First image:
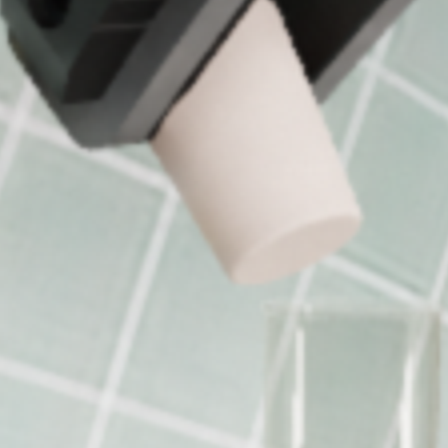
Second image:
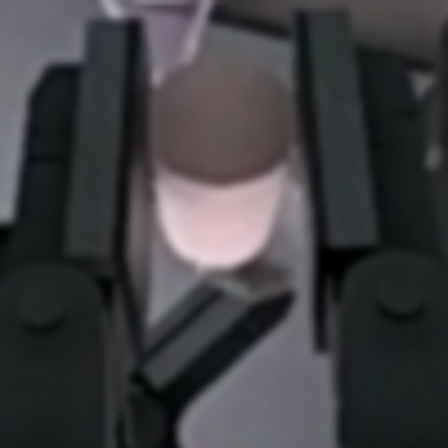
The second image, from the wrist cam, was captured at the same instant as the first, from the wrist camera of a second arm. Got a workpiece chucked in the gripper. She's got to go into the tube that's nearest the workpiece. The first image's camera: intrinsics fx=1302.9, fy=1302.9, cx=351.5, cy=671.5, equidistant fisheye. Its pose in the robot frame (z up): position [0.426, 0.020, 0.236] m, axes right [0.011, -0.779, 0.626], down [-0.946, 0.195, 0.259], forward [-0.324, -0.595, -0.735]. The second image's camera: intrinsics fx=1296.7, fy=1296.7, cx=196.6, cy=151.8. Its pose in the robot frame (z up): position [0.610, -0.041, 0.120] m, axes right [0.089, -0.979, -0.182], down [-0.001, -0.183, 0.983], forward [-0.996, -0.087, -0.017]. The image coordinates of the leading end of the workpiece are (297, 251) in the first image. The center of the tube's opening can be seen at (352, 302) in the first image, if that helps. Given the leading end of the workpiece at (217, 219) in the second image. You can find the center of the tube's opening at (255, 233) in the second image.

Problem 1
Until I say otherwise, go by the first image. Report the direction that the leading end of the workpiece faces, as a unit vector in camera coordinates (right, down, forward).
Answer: [0.42, 0.91, 0.02]
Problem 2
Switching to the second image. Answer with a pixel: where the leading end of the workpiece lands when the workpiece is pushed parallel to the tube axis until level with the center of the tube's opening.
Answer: (213, 217)
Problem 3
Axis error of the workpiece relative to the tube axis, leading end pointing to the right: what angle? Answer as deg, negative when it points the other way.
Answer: 4
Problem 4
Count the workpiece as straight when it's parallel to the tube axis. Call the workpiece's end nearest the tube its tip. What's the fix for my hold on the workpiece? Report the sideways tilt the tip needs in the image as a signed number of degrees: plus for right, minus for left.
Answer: -4°
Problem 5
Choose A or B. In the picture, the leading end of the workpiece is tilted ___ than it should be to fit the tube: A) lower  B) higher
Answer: A
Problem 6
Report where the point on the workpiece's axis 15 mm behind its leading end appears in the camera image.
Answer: (219, 167)
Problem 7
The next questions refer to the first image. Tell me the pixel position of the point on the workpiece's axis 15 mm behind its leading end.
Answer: (239, 133)
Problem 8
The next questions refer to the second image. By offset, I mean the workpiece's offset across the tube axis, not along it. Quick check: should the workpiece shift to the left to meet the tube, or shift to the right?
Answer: It should shift to the right.
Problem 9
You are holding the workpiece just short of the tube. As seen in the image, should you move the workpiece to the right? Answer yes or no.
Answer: Yes
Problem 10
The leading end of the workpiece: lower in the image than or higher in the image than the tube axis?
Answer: higher
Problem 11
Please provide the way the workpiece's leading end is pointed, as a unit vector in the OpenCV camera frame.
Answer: [0.00, 0.51, 0.86]
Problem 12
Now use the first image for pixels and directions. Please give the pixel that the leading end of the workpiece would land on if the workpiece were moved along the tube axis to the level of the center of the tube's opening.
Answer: (296, 303)
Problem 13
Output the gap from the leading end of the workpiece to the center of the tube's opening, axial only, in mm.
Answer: 5 mm
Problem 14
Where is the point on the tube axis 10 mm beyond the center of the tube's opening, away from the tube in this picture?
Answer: (353, 210)
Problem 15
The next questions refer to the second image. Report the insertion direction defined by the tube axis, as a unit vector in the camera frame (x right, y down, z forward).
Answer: [-0.09, 0.00, 1.00]
